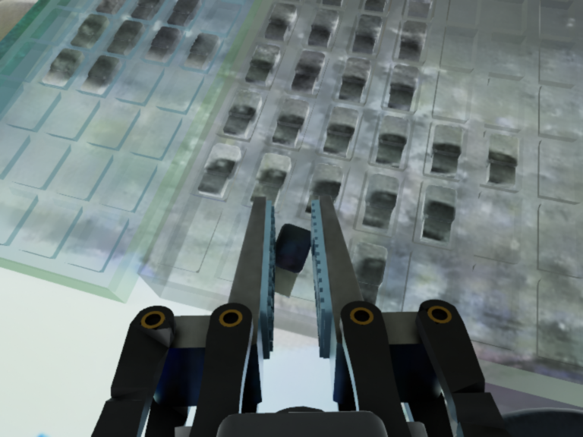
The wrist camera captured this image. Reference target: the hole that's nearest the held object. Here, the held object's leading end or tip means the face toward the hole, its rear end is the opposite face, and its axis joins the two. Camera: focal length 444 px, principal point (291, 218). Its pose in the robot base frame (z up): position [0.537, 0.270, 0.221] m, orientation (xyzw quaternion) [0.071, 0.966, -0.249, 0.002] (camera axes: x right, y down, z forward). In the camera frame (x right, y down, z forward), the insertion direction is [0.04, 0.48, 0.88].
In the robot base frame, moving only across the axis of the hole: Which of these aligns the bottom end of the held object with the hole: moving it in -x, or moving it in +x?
-x

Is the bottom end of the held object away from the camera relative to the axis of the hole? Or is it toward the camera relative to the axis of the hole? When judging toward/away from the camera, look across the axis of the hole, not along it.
toward

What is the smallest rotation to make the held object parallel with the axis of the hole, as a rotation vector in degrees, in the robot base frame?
[13, 0, 0]

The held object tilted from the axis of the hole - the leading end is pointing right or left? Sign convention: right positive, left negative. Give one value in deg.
-1

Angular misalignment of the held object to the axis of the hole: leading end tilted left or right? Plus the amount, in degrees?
1° left

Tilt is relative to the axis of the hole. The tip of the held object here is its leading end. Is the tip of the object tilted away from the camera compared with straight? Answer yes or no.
yes

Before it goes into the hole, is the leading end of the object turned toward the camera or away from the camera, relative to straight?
away

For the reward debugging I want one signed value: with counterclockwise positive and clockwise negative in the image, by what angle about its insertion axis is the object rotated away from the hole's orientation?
-6°

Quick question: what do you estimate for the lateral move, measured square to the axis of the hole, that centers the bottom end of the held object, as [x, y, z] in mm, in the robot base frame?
[-7.4, -2.7, 0.0]

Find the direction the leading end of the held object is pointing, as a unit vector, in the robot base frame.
[0.00, -0.22, -0.98]

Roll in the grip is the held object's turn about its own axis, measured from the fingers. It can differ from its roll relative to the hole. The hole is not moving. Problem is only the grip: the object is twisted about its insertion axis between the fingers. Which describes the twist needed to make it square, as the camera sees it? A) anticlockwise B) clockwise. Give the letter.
A

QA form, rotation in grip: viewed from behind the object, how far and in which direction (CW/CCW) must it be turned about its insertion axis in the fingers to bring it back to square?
21° CCW
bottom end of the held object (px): (288, 261)
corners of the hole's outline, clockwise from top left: (293, 223), (334, 232), (316, 302), (272, 291)
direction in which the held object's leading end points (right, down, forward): [0.01, 0.28, 0.96]
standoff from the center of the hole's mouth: 8 mm
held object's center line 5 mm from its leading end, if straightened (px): (287, 256)
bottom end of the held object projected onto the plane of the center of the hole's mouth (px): (288, 268)
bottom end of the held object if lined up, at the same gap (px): (304, 253)
